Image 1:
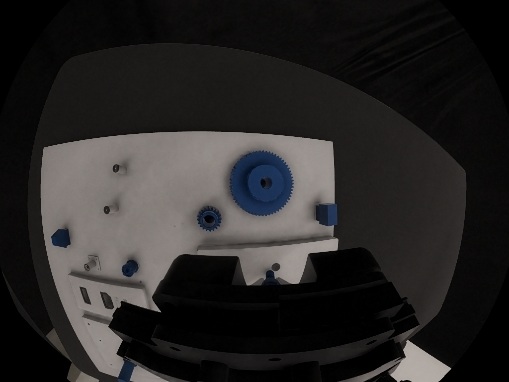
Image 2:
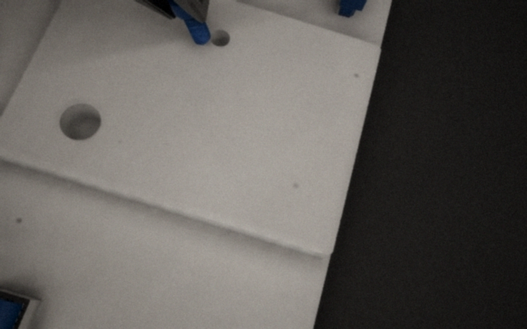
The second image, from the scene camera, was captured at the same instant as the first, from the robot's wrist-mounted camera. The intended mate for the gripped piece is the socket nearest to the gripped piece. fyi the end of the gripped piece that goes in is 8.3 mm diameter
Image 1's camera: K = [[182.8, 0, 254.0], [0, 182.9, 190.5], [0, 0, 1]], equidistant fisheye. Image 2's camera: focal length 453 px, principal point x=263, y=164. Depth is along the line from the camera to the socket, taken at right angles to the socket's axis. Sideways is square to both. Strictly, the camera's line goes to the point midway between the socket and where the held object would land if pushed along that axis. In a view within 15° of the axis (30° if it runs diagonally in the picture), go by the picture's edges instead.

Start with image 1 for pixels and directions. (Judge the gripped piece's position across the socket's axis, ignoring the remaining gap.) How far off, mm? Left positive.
9 mm
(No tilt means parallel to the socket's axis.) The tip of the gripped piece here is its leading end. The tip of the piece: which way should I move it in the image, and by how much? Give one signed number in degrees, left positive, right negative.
13°
